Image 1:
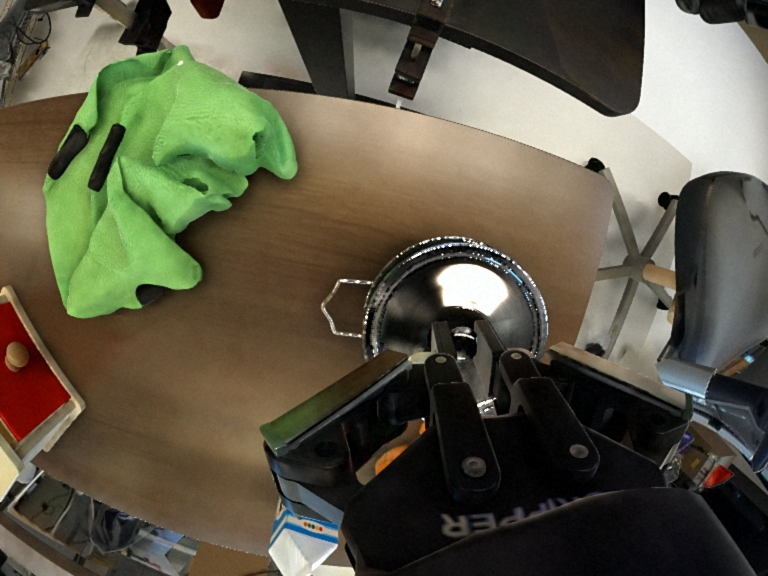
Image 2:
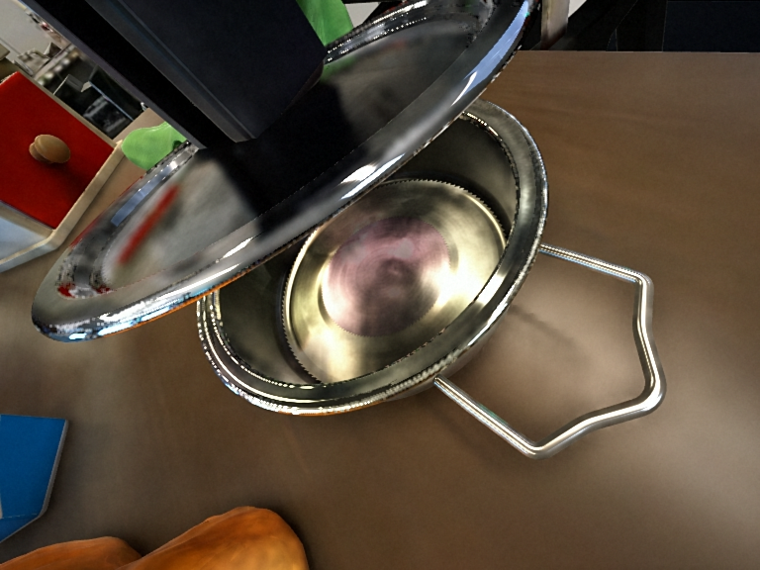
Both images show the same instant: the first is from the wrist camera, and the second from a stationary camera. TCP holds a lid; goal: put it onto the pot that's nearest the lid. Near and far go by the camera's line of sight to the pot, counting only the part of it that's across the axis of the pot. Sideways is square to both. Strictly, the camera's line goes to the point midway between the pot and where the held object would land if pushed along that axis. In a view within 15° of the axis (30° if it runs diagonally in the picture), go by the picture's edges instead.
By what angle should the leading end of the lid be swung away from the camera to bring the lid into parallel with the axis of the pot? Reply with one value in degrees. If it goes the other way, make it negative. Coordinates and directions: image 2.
10

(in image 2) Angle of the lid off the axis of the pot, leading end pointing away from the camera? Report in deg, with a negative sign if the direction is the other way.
-10

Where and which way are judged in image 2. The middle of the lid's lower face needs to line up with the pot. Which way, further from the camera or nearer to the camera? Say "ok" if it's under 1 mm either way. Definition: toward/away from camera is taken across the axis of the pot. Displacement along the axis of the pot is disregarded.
Nearer

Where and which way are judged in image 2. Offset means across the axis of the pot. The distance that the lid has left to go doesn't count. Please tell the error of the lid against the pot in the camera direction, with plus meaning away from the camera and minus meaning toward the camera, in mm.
+1.5 mm

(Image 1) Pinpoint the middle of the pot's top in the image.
[448, 322]

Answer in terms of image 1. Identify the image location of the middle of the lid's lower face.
[458, 338]

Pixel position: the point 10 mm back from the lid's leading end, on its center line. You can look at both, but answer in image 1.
[461, 343]

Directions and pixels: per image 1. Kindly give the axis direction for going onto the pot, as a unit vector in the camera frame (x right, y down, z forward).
[-0.08, -0.25, 0.97]

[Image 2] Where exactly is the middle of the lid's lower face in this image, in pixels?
[273, 134]

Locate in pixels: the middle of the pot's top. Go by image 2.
[337, 214]

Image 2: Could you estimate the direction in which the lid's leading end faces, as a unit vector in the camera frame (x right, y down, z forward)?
[0.42, 0.60, 0.68]

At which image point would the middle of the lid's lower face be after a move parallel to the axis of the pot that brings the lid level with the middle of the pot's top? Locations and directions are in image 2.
[334, 212]

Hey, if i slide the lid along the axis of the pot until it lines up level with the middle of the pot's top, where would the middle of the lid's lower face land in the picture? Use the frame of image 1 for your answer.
[446, 321]

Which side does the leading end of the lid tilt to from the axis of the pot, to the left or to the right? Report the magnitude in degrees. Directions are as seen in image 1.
7 degrees right

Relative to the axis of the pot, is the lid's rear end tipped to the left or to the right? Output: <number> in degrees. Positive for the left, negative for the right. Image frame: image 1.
7

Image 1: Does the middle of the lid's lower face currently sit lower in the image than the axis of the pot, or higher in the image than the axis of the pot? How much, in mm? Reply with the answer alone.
0.4 mm higher
